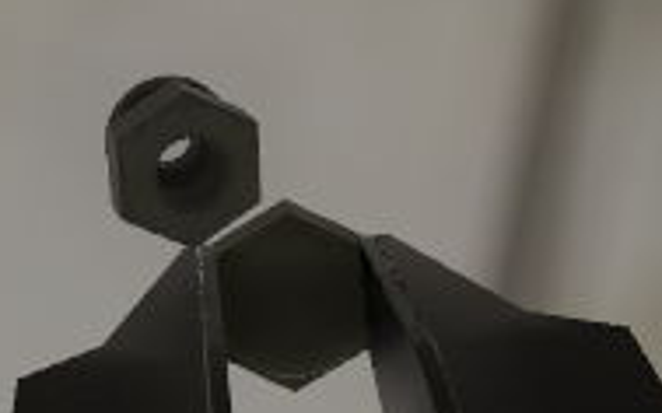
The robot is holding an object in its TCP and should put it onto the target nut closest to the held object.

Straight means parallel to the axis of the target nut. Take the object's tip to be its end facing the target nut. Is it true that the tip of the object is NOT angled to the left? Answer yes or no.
yes
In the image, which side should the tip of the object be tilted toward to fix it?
Left
